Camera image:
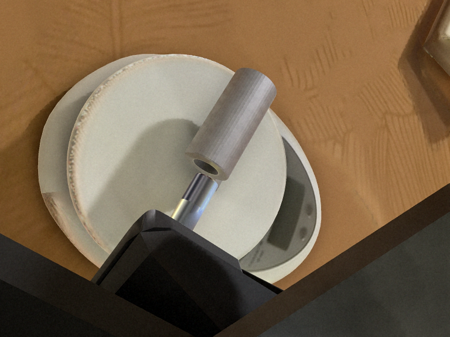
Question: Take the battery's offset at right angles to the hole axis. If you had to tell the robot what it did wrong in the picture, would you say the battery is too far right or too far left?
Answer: I'd say it's too far right.
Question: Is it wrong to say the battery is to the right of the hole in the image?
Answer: No
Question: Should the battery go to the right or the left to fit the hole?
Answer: It should go to the left.
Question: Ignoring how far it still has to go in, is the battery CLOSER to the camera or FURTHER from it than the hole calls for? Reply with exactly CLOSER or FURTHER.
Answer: CLOSER
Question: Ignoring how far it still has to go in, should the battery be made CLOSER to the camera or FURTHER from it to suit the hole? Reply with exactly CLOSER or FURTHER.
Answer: FURTHER
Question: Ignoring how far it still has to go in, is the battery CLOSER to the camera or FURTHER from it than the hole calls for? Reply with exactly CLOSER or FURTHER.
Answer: CLOSER
